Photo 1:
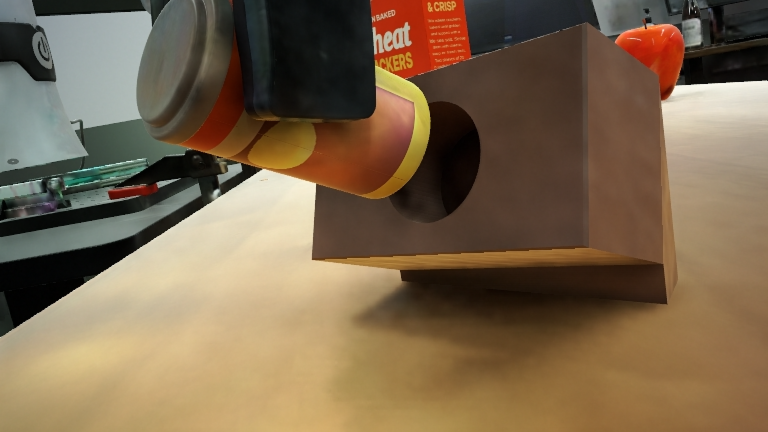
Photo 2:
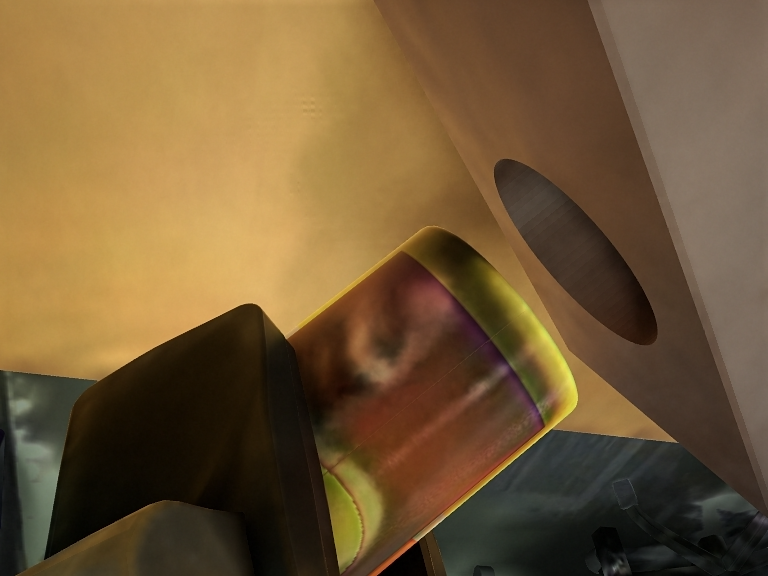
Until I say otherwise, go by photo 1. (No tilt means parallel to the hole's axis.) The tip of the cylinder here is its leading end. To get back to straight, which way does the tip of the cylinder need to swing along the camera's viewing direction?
Away from the camera
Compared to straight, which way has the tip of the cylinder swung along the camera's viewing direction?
Toward the camera
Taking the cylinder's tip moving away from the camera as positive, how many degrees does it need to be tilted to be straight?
4°
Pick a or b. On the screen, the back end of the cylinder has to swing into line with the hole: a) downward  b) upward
a
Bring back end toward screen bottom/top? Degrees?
Toward screen bottom, 2°
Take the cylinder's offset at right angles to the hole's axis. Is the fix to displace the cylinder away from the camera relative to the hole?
No
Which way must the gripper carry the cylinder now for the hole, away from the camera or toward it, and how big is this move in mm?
Toward the camera, 3 mm.
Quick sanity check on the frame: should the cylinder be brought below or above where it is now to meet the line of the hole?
Below
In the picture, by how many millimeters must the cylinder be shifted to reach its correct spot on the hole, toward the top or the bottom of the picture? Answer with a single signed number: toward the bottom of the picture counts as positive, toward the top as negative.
+2 mm
